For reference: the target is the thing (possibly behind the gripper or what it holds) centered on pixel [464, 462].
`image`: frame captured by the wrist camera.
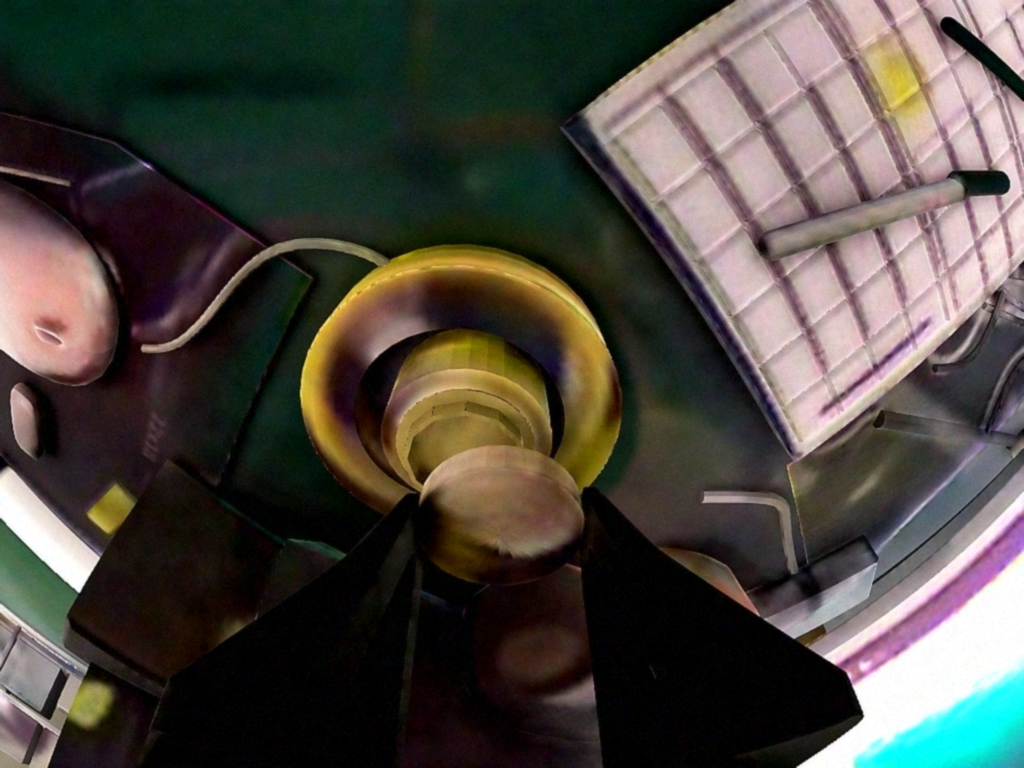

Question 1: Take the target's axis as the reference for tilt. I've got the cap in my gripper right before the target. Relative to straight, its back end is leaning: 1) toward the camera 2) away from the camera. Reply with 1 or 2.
1

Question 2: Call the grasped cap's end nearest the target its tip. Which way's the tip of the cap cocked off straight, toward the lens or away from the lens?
Away

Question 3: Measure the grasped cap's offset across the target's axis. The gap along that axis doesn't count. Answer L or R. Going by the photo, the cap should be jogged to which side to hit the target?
L

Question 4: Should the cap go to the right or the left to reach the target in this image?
The left
